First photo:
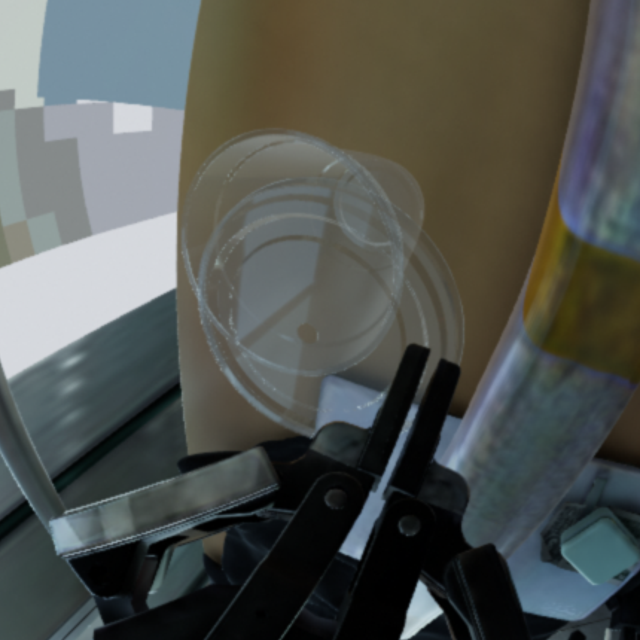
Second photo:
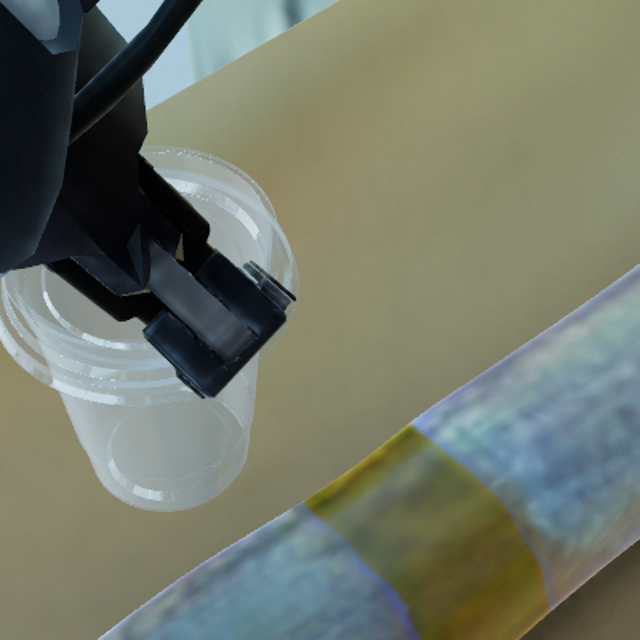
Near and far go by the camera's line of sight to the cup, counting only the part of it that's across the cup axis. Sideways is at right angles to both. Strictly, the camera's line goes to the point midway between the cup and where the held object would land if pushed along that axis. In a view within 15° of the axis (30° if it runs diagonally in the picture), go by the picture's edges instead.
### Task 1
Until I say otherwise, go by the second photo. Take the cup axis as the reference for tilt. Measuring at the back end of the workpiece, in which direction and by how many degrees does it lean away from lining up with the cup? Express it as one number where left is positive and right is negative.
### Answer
-2°

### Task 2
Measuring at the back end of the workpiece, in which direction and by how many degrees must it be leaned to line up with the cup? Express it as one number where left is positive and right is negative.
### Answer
+2°

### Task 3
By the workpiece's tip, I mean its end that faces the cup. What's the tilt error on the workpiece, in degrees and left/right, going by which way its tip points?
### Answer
2° left

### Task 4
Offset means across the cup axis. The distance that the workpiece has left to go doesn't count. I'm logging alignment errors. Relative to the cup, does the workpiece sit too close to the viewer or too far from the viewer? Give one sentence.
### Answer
It sits too close to the viewer.

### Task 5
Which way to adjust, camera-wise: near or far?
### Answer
Far.

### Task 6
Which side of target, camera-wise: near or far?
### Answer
Near.
